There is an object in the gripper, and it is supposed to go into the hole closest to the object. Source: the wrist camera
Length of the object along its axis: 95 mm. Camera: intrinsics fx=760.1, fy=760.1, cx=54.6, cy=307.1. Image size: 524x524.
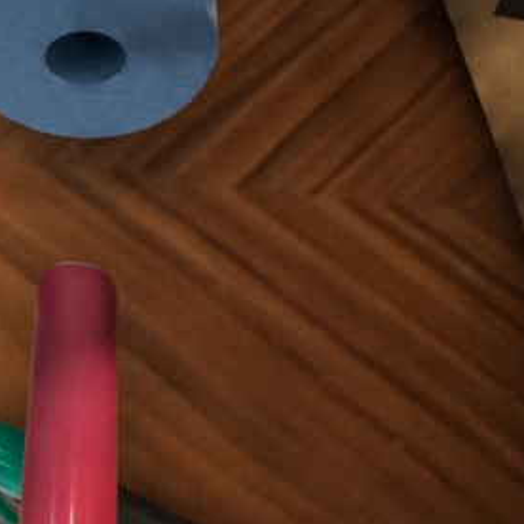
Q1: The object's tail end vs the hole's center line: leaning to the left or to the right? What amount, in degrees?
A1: 0 degrees
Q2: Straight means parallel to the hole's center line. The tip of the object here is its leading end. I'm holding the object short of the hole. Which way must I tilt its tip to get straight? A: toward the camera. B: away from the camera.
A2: B
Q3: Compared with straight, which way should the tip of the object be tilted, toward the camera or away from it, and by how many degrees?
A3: Away from the camera, 5°
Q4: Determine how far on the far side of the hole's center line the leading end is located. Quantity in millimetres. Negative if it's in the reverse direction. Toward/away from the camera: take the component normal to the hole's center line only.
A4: +2
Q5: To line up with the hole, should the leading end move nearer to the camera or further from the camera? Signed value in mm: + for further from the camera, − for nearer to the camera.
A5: -2
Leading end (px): (77, 266)
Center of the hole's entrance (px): (85, 58)
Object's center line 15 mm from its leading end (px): (72, 387)
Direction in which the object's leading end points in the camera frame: [0.05, -0.94, 0.34]
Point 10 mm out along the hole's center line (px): (82, 117)
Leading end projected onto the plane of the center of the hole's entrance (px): (86, 70)
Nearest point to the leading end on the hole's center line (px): (76, 257)
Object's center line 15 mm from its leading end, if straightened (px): (72, 384)
